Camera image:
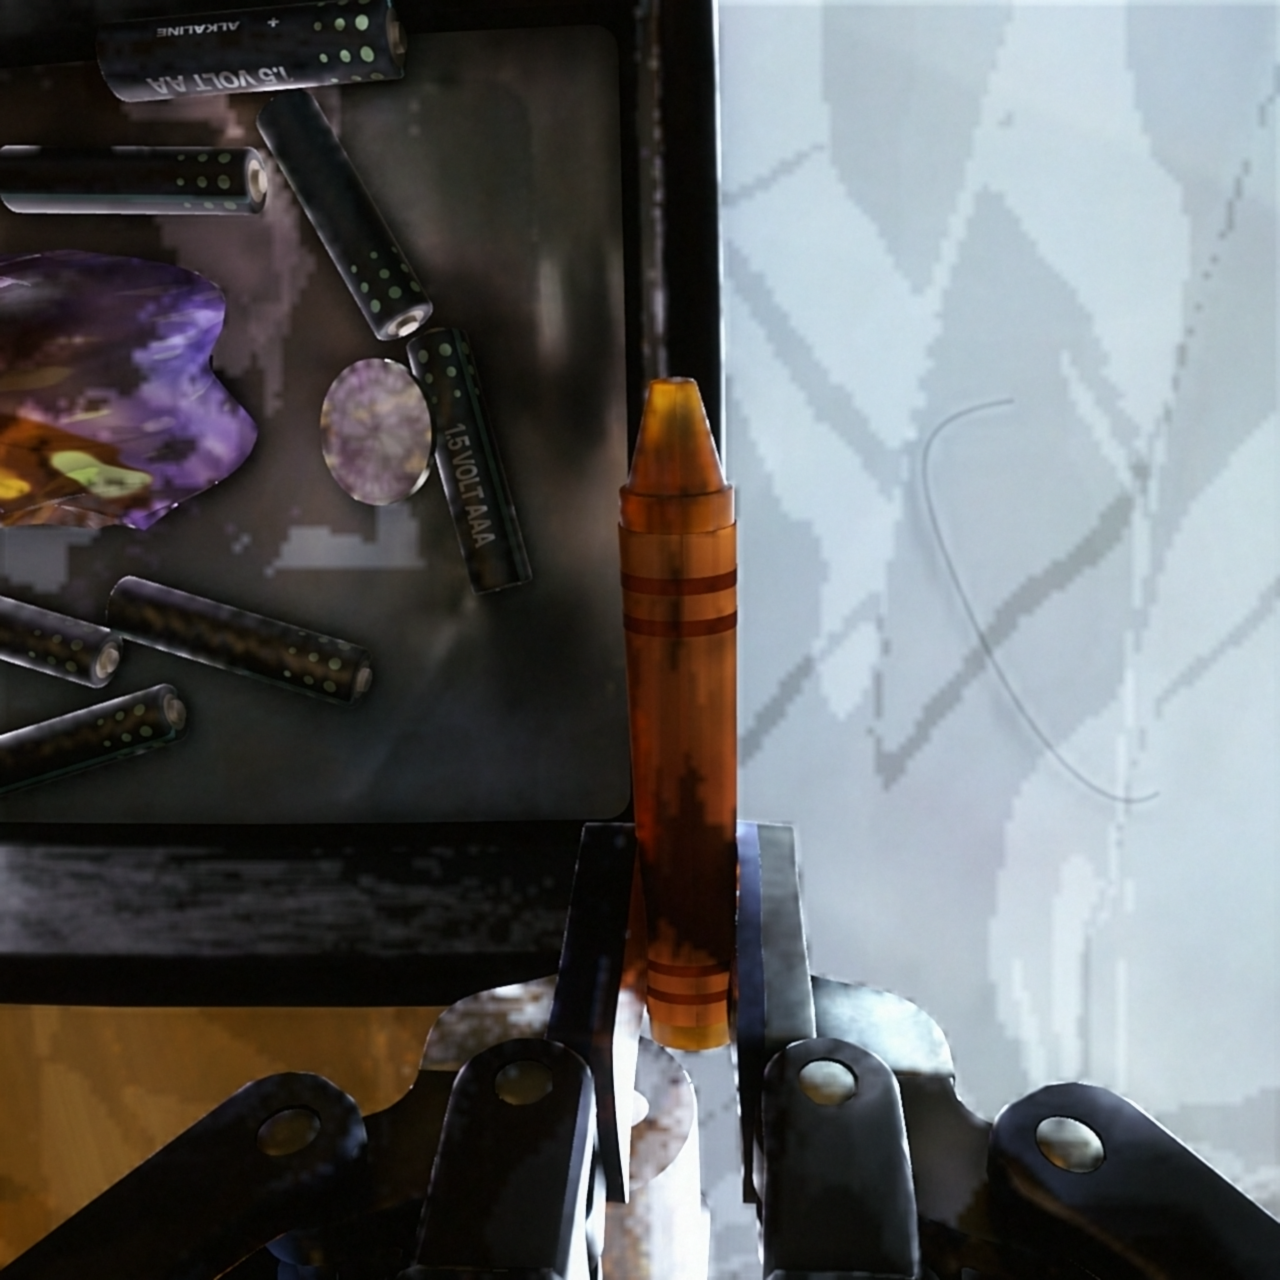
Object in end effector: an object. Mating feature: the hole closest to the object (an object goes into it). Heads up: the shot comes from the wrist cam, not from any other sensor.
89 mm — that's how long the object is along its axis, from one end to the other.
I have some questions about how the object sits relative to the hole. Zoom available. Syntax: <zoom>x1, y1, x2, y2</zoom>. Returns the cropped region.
<zoom>420, 720, 950, 1250</zoom>
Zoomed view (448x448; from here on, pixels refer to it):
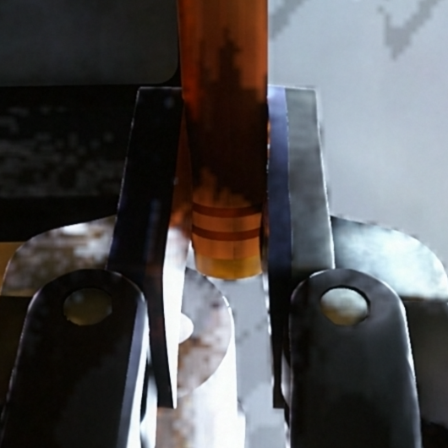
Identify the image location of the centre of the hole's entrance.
(148, 327)
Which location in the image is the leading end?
(230, 267)
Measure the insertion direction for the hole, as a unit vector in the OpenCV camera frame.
[0.04, 0.84, 0.54]
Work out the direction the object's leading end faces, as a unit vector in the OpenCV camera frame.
[0.04, 0.84, 0.53]
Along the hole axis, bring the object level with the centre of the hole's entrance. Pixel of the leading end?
(231, 301)
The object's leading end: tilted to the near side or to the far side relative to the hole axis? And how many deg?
near side, 1°
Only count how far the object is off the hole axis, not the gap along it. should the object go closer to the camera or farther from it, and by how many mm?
closer to the camera, 3.8 mm
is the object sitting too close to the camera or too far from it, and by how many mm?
too far from the camera, 3.8 mm
